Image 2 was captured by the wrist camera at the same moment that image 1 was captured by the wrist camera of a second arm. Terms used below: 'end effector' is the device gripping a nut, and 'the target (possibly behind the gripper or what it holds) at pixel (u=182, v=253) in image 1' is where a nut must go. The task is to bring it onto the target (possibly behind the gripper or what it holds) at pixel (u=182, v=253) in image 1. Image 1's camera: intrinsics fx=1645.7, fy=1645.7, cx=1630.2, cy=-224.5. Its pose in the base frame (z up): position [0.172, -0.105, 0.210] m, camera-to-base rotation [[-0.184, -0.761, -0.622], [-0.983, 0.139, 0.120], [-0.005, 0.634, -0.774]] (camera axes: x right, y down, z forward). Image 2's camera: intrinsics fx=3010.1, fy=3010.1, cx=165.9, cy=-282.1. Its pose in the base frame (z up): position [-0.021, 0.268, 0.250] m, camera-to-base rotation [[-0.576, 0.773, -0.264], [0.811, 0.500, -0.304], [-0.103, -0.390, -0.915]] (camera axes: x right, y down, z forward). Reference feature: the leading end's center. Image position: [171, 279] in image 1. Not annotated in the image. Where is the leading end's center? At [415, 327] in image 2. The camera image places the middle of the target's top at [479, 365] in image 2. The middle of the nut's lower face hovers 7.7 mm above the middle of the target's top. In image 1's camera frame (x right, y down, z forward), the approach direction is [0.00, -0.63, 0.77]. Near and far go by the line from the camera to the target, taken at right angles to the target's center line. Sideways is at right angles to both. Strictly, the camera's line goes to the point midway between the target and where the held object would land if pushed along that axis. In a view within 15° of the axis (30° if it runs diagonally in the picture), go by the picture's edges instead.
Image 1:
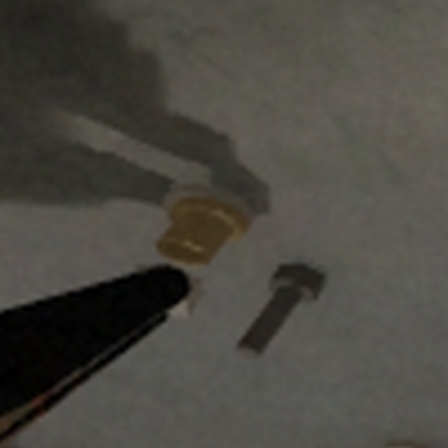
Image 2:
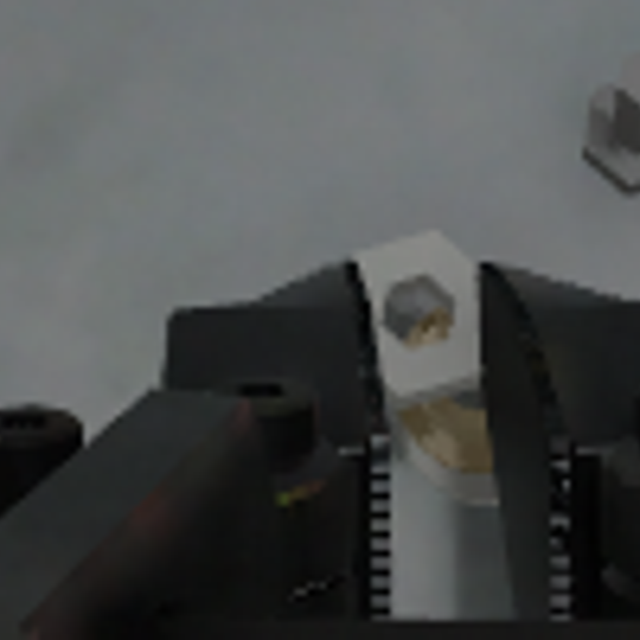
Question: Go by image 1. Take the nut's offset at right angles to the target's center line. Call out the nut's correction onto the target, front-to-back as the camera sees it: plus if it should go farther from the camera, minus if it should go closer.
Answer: +4.8 mm
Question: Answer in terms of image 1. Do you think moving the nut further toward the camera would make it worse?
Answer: Yes
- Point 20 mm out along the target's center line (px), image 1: [113, 340]
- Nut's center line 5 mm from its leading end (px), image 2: [418, 312]
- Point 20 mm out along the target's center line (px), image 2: [477, 312]
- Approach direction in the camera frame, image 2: [0.10, 0.39, 0.92]
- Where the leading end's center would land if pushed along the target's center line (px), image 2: [418, 347]
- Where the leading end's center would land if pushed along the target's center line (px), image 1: [197, 246]
